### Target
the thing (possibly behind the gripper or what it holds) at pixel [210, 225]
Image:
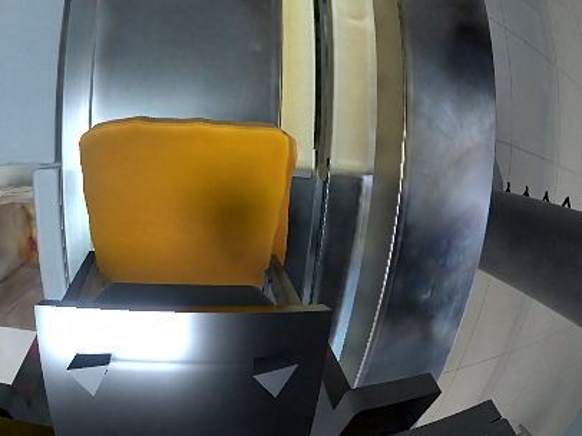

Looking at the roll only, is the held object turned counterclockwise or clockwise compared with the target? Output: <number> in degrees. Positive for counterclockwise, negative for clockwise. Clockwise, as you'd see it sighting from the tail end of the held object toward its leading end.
1
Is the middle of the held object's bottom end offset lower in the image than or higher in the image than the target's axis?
Higher
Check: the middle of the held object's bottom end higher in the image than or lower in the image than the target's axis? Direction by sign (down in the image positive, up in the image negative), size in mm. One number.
-6.2
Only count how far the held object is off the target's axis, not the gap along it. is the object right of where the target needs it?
no
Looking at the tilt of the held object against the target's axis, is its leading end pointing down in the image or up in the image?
Up
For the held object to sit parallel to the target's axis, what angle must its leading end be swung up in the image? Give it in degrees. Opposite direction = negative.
-15
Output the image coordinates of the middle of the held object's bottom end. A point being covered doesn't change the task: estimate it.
(182, 222)
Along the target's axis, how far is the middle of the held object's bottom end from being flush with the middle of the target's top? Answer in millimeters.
Can't tell exactly when looking along the axis: roughly 11 to 26 mm. A side view would help.
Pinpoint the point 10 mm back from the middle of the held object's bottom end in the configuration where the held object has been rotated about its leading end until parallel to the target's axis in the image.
(181, 228)
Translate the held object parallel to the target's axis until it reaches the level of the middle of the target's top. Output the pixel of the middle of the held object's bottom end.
(183, 212)
